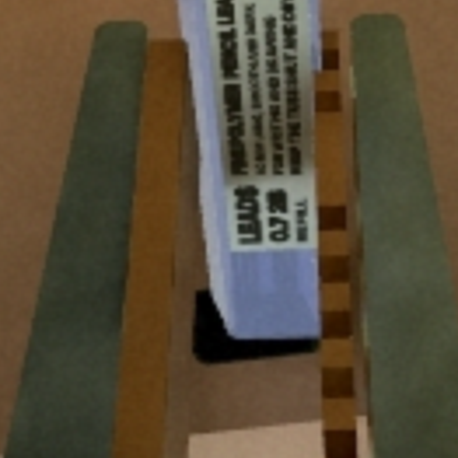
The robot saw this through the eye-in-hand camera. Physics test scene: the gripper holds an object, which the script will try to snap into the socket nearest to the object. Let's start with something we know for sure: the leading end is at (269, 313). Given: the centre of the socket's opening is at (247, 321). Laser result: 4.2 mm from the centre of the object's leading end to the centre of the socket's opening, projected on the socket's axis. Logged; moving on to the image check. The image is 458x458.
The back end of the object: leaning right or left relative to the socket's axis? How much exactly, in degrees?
7 degrees right

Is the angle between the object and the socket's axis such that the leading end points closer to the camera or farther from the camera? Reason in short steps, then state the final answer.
Leading end at (269, 313)
30 mm back along its center line: (253, 99)
If it were straight, that would be at (197, 73)
The difference has a component of 37.0 px closer to the camera
At about 8.48 px/mm, that's 37.0 / 8.48 = 4.4 mm
Its back end leans asin(4.4 / 30) = 8° that way, so its leading end points farther from the camera
=> Farther

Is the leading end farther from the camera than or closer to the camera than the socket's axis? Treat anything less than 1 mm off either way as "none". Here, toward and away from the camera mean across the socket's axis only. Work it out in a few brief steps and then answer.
Leading end at (269, 313), socket at (247, 321)
Gap along the axis ≈ 4.2 mm
Pushed straight in, it lands at (278, 342)
Its miss has a component of 30.2 px closer to the camera
Scale that way ≈ 8.62 px/mm
Offset = 30.2 / 8.62 = 3.5 mm
=> Closer

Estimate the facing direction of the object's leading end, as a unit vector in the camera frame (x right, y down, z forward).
[0.03, 0.76, 0.65]

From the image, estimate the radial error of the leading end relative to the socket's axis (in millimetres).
4.1
